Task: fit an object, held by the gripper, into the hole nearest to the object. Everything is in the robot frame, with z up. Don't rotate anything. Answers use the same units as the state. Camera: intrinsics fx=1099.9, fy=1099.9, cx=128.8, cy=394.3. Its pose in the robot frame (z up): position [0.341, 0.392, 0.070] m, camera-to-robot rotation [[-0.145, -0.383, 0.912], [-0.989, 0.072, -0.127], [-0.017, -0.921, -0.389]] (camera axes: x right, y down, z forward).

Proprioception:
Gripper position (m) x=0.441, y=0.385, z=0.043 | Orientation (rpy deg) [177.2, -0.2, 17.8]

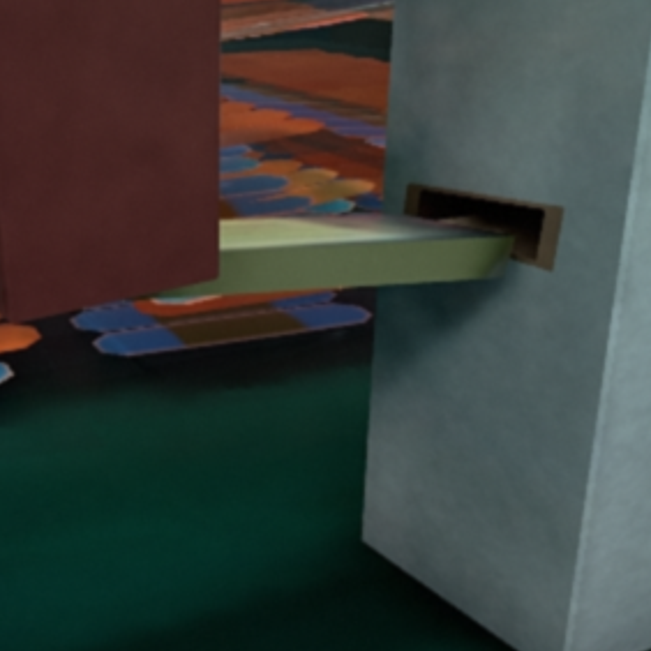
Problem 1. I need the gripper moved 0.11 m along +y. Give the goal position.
x=0.441, y=0.495, z=0.043

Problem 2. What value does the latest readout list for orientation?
[177.2, -0.2, 17.8]

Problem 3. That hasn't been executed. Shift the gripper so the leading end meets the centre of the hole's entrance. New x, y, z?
x=0.440, y=0.383, z=0.046
